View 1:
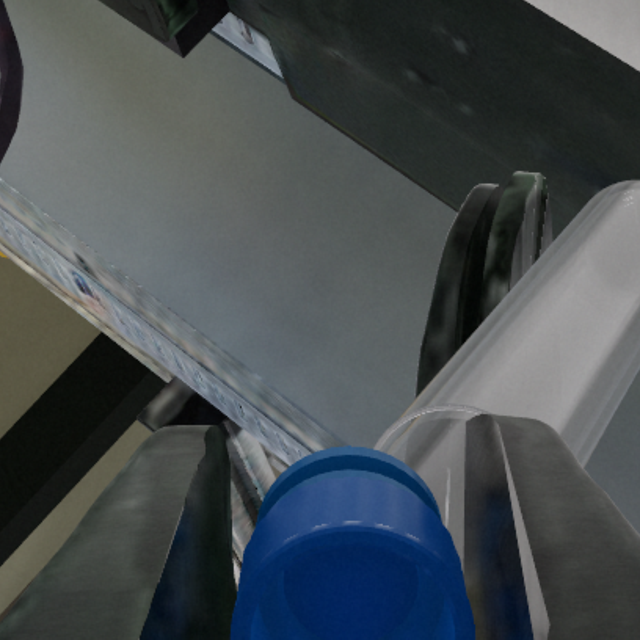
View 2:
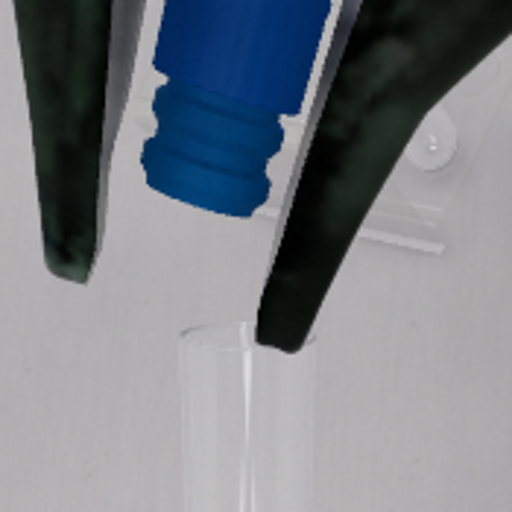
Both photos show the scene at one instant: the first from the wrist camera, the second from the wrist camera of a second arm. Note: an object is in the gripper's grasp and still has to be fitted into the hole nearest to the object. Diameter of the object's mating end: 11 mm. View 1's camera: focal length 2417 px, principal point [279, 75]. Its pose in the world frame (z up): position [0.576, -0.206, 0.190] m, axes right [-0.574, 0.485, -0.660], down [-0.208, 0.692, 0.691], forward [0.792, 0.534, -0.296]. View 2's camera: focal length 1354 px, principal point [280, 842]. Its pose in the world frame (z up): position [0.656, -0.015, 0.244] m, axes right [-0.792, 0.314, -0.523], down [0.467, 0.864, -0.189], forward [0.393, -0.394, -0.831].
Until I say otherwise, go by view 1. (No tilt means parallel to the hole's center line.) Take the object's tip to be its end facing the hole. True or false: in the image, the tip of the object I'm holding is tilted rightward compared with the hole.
False

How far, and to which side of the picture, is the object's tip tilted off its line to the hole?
16° to the left

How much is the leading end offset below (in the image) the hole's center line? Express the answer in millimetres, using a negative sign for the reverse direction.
-1

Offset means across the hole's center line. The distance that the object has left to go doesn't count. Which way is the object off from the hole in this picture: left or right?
left

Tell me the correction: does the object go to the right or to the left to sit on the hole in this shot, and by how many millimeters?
To the right, 4 millimeters

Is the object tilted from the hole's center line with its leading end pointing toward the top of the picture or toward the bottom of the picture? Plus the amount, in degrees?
Up, 1 degree
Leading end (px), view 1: [348, 526]
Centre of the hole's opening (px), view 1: [456, 497]
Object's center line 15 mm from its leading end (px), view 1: [352, 630]
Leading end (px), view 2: [199, 199]
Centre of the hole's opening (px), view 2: [247, 334]
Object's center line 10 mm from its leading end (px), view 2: [231, 68]
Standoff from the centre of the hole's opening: 11 mm
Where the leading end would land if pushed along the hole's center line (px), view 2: [202, 330]
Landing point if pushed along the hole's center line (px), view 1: [394, 470]

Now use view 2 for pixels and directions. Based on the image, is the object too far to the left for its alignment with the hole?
Yes

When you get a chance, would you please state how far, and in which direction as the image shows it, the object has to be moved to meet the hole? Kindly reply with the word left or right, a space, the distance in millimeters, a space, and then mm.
right 4 mm
